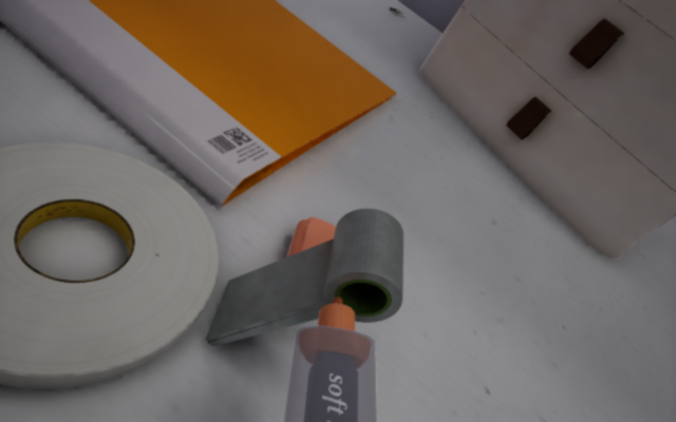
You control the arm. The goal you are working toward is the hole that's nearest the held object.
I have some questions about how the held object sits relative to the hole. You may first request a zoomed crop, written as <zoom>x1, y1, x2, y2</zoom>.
<zoom>250, 230, 440, 420</zoom>
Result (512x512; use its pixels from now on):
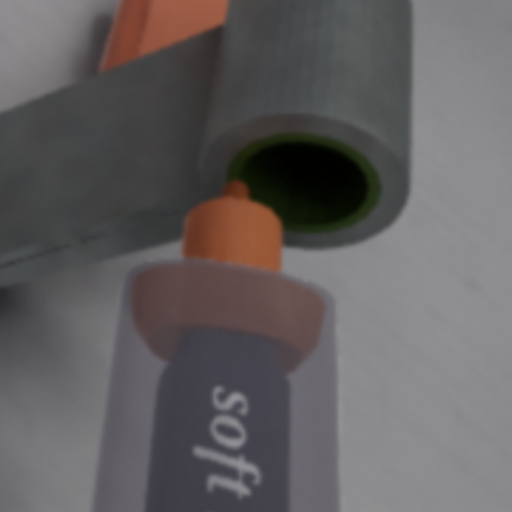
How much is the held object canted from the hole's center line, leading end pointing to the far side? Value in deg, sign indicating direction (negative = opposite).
-1
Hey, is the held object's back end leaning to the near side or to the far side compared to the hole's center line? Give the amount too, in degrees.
1° to the far side
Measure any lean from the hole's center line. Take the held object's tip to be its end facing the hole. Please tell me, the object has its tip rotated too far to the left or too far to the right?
Too far to the left.
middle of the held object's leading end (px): x=236, y=183
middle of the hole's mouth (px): x=303, y=185
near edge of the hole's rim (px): x=309, y=142
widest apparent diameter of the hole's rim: 129 px
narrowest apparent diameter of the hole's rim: 83 px
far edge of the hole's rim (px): x=297, y=225
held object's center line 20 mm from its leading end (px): x=228, y=325
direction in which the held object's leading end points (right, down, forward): [0.04, -0.65, 0.76]
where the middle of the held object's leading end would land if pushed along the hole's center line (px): x=236, y=179
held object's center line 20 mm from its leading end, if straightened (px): x=215, y=322
